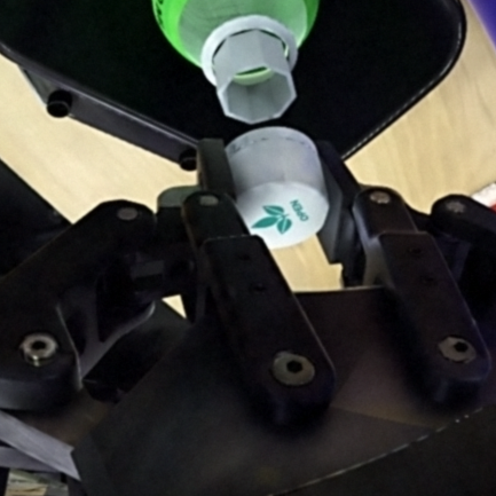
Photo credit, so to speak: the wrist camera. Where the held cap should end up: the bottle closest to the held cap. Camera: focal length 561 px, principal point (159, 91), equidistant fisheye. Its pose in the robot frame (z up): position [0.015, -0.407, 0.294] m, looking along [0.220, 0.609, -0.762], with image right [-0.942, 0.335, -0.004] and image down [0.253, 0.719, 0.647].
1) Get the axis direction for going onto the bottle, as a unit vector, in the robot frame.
[0.00, 0.00, -1.00]
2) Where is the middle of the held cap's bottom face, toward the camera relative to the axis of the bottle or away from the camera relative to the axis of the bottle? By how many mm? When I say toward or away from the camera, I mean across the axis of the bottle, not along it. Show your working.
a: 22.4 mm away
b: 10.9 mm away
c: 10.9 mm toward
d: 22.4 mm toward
Leading end at (267, 163), bottle at (257, 94)
Gap along the axis ≈ 18.1 mm
Pushed straight on, it lands at (259, 120)
Its miss has a component of 25.8 px away from the camera
Scale that way ≈ 2.37 px/mm
Offset = 25.8 / 2.37 = 10.9 mm
Final answer: b
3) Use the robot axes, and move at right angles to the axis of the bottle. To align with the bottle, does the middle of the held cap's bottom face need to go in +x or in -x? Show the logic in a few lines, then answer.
Move right ≈ 0.7 mm, along [-1.00, 0.08, 0.00]
Move away from the camera ≈ -10.9 mm, along [0.08, 1.00, 0.00]
x: 0.7 × -1.0 + -10.9 × 0.08 = -1.6 mm
Final answer: -x
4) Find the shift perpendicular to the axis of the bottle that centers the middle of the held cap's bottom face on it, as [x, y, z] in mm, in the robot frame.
[-1.6, -10.8, 0.0]
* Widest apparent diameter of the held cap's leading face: 100 px
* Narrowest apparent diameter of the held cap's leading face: 68 px
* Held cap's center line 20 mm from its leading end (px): (276, 216)
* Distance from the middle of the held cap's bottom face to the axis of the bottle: 10.9 mm
